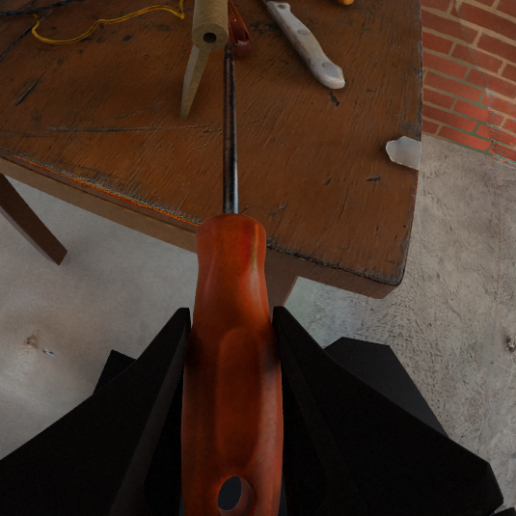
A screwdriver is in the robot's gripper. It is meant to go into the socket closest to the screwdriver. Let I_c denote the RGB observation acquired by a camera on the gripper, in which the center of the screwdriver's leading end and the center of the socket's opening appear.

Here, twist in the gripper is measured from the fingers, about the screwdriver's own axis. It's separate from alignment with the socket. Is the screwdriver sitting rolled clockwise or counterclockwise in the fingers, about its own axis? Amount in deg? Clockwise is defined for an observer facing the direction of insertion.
Can't tell exactly from this view: somewhere between 38° clockwise and 10° clockwise. I'd look again from closer, or from another side.

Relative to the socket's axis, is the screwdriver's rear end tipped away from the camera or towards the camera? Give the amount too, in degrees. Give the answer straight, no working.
Towards, 4°

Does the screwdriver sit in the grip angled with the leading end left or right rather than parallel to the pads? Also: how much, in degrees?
Right, 1°
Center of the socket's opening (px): [209, 37]
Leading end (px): [228, 41]
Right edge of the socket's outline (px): [216, 37]
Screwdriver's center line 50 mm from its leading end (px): [229, 106]
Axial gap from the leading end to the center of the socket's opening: 3.8 mm
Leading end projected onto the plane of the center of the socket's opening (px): [228, 37]
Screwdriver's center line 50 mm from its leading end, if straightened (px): [229, 112]
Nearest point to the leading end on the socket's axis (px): [209, 42]
